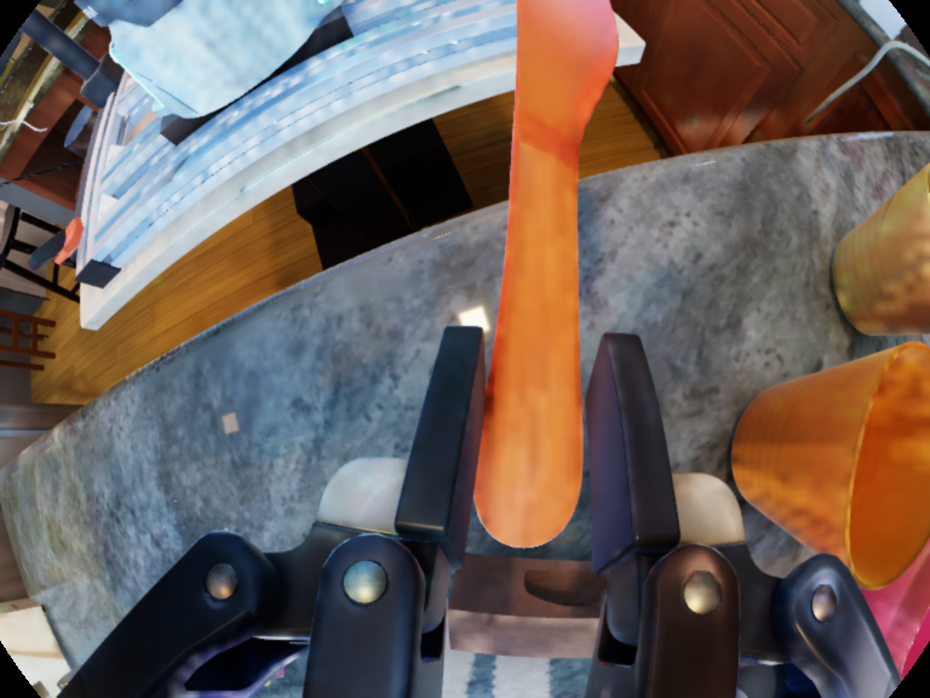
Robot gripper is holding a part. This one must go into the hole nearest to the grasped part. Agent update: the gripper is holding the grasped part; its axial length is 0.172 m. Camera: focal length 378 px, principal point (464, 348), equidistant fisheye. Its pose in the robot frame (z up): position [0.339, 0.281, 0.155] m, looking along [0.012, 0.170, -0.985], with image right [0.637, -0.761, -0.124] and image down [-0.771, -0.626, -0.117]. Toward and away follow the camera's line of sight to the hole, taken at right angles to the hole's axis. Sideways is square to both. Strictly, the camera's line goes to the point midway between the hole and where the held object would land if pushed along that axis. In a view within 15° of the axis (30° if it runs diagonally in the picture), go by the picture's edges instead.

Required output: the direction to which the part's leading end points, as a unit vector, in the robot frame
[-0.78, -0.54, -0.32]
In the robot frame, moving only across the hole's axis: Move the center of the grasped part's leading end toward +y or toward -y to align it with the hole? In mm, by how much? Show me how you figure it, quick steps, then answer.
Move to the right ≈ 17.7 mm, along [0.45, -0.87, 0.21]
Move further from the camera ≈ 10.9 mm, along [0.56, 0.09, -0.82]
y: 17.7 × -0.87 + 10.9 × 0.09 = -14.4 mm
So: -y, 14.4 mm
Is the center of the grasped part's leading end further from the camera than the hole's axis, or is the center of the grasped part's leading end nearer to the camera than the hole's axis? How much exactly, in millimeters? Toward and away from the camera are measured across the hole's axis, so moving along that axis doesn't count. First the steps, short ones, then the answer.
Leading end at (519, 540), hole at (569, 588)
Gap along the axis ≈ 34.8 mm
Pushed straight in, it lands at (506, 601)
Its miss has a component of 29.2 px nearer to the camera
Scale that way ≈ 2.67 px/mm
Offset = 29.2 / 2.67 = 10.9 mm
So: Nearer, 10.9 mm
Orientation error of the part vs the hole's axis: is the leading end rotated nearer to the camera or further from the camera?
Nearer
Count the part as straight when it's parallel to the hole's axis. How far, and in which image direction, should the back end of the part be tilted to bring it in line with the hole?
3° to the right
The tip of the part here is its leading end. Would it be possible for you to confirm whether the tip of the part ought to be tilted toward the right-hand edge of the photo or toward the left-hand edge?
It ought to be tilted toward the left-hand edge.
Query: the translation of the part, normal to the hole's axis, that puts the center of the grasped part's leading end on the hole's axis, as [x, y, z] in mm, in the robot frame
[14.1, -14.3, -5.3]
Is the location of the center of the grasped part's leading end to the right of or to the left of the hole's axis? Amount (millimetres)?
Left, 17.7 mm
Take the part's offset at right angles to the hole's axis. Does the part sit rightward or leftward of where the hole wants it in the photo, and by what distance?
Leftward, 17.7 mm
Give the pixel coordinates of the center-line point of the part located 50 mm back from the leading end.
(543, 334)
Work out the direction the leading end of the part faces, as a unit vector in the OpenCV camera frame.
[-0.04, 0.98, 0.21]
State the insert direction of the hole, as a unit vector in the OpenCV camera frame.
[-0.01, 0.90, 0.43]
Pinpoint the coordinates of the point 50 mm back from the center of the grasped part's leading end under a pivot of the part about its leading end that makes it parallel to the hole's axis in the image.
(546, 355)
